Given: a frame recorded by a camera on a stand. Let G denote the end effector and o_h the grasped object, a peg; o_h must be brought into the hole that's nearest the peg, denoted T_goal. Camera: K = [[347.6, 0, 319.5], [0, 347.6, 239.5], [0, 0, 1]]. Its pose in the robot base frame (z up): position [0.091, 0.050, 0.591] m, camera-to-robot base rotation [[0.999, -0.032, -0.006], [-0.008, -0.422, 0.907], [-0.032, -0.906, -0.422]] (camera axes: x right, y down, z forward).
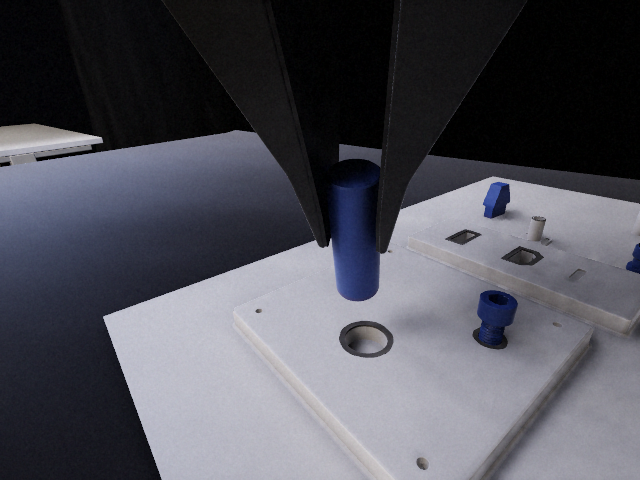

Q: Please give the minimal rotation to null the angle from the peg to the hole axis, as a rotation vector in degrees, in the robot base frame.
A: [-18, 4, 0]
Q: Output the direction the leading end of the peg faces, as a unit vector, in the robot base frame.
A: [0.07, 0.31, -0.95]
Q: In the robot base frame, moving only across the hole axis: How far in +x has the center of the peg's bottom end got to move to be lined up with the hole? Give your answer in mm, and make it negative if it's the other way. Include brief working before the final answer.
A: Move right ≈ 3.8 mm, along [0.99, -0.13, 0.00]
Move away from the camera ≈ -0.1 mm, along [0.13, 0.99, 0.00]
x: 3.8 × 0.99 + -0.1 × 0.13 = 3.7 mm
So: +3.7
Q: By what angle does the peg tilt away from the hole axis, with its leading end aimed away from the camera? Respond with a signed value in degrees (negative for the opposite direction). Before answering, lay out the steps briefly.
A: If it were straight, the peg would be seen about 58° from end-on
It's seen about 40° from end-on
Its rear end leans 58 - 40 = 18° toward the camera, so its leading end points away from the camera
So: +18
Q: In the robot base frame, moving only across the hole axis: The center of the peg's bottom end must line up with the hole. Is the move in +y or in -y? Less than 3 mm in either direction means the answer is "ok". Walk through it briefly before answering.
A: Move right ≈ 3.8 mm, along [0.99, -0.13, 0.00]
Move away from the camera ≈ -0.1 mm, along [0.13, 0.99, 0.00]
y: 3.8 × -0.13 + -0.1 × 0.99 = -0.6 mm
So: ok
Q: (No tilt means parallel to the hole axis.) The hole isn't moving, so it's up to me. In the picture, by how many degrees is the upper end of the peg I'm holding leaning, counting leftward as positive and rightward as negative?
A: 2°
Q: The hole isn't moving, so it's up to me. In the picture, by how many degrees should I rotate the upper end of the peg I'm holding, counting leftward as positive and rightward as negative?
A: -2°
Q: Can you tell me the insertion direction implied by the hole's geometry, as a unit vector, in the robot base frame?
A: [0.00, 0.00, -1.00]
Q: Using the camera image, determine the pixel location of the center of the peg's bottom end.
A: (357, 284)
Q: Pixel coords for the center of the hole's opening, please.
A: (366, 338)
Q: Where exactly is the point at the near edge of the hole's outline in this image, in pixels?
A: (366, 353)
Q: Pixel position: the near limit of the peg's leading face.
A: (357, 302)
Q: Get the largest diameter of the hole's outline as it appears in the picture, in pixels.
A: 43 px
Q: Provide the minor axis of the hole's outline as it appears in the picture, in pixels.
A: 29 px
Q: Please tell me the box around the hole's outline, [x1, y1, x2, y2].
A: [345, 324, 387, 353]
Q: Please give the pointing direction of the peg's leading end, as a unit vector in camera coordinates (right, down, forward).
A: [0.10, 0.73, 0.68]
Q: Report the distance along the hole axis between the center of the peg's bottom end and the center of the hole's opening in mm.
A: 25.1 mm
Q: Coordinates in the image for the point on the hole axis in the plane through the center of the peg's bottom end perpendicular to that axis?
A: (367, 285)
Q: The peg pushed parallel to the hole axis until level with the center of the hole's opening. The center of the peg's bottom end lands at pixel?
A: (356, 337)
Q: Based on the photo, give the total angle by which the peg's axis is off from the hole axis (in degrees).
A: 18 degrees
